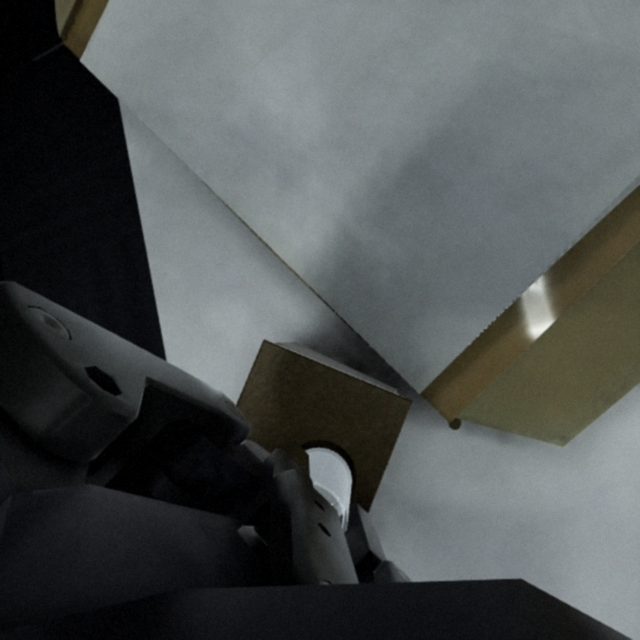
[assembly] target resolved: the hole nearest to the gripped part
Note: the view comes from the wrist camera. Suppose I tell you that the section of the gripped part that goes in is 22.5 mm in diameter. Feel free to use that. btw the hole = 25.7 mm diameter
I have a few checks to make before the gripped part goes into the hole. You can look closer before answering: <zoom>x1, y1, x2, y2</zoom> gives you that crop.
<zoom>250, 410, 380, 540</zoom>
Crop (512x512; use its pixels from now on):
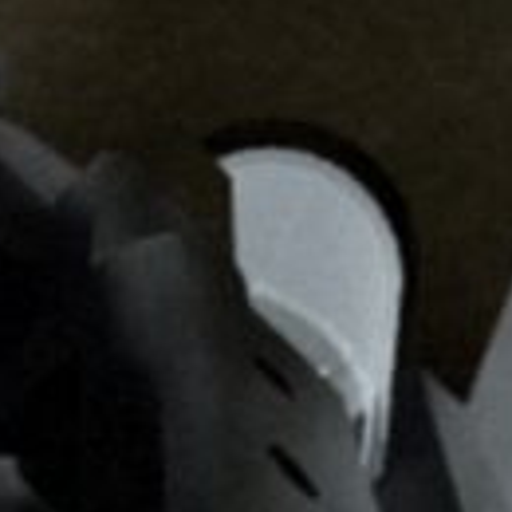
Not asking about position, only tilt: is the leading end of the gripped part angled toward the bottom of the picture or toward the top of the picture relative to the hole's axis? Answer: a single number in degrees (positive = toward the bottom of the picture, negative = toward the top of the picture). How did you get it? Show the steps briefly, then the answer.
Leading end at (275, 268)
10 mm back along its center line: (261, 314)
If it were straight, that would be at (276, 299)
The difference has a component of 16.1 px toward the bottom of the picture
At about 12.43 px/mm, that's 16.1 / 12.43 = 1.3 mm
Its back end leans asin(1.3 / 10) = 7° that way, so its leading end points toward the top of the picture
Answer: -7
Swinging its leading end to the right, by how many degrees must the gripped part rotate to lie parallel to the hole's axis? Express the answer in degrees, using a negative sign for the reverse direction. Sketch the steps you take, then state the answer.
Leading end at (275, 268)
10 mm back along its center line: (261, 314)
If it were straight, that would be at (276, 299)
The difference has a component of 15.2 px to the left
At about 12.14 px/mm, that's 15.2 / 12.14 = 1.3 mm
Its back end leans asin(1.3 / 10) = 7° that way, so its leading end points to the right
Answer: -7
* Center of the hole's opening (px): (274, 265)
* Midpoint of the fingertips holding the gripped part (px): (226, 370)
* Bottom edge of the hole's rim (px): (274, 414)
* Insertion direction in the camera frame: [0.00, 0.08, 1.00]
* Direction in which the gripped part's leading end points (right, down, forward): [0.12, -0.05, 0.99]
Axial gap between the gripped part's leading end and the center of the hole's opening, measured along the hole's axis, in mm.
Can't tell exactly when looking along the axis: about 0 to 15 mm. A look from the side would help.
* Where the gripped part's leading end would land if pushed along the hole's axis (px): (275, 261)
